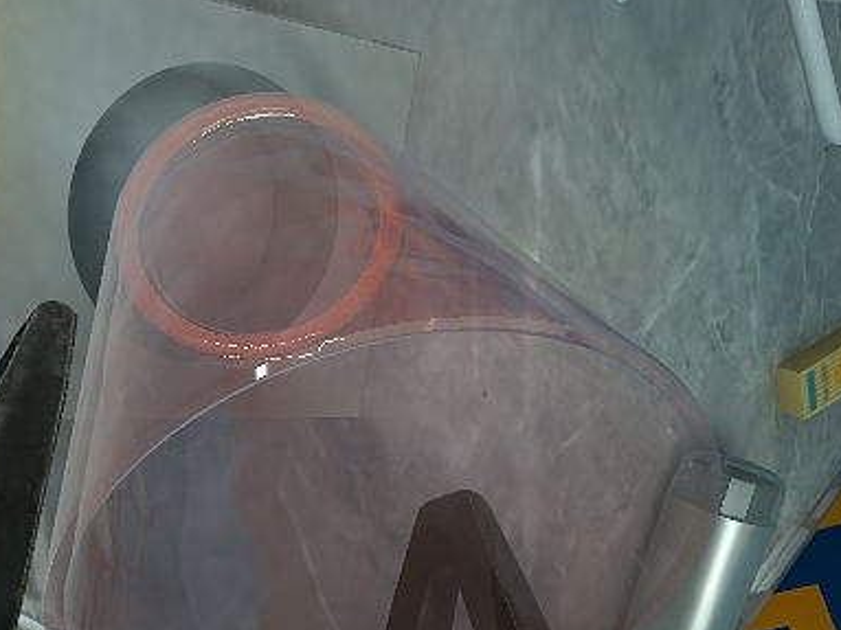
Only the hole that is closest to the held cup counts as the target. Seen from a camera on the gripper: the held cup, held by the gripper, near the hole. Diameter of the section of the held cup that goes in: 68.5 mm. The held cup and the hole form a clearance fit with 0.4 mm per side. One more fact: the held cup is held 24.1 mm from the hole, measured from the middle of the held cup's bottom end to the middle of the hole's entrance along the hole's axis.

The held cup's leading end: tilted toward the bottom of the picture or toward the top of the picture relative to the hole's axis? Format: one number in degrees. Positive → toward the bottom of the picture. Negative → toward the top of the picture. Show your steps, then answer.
Leading end at (260, 235)
50 mm back along its center line: (312, 379)
If it were straight, that would be at (407, 270)
The difference has a component of 127.6 px toward the bottom of the picture
At about 6.28 px/mm, that's 127.6 / 6.28 = 20.3 mm
Its back end leans asin(20.3 / 50) = 24° that way, so its leading end points toward the top of the picture
Answer: -24
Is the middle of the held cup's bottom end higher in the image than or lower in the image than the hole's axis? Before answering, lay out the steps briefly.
Leading end at (260, 235), hole at (214, 219)
Gap along the axis ≈ 24.1 mm
Pushed straight in, it lands at (213, 223)
Its miss has a component of 4.5 px toward the bottom of the picture
Scale that way ≈ 4.32 px/mm
Offset = 4.5 / 4.32 = 1.0 mm
Answer: lower
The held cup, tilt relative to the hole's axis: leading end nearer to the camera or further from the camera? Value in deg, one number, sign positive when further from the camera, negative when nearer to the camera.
11
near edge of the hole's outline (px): (70, 185)
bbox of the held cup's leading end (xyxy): [114, 90, 400, 352]
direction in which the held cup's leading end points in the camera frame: [-0.16, -0.59, 0.79]
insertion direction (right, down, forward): [-0.45, -0.25, 0.85]
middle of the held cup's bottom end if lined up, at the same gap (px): (261, 230)
